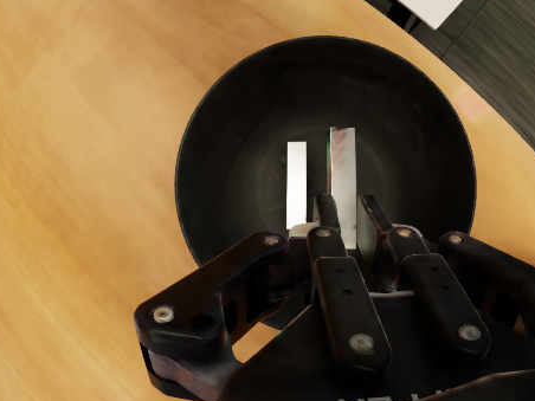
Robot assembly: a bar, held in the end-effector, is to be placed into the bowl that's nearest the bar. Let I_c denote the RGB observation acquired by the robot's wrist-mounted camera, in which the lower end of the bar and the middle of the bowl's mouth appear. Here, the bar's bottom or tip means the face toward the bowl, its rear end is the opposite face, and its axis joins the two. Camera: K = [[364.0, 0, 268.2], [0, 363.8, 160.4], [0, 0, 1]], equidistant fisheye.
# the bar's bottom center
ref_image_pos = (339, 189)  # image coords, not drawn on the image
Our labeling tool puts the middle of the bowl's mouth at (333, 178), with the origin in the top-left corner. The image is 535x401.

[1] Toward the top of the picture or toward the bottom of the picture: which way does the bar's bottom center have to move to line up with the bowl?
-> up
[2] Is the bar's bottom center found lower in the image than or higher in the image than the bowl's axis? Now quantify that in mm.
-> lower, 7.0 mm
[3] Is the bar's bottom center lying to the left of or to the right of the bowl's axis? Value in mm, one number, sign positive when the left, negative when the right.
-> -1.7
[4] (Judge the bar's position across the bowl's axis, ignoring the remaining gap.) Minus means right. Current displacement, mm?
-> -1.7 mm
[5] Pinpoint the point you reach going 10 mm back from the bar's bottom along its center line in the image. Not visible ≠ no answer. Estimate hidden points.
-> (343, 187)
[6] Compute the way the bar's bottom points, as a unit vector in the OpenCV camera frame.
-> [0.02, 0.18, 0.98]
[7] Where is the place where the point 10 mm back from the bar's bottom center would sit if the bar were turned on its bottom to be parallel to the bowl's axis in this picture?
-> (342, 186)
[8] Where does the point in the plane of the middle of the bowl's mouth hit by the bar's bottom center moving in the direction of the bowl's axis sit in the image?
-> (336, 191)
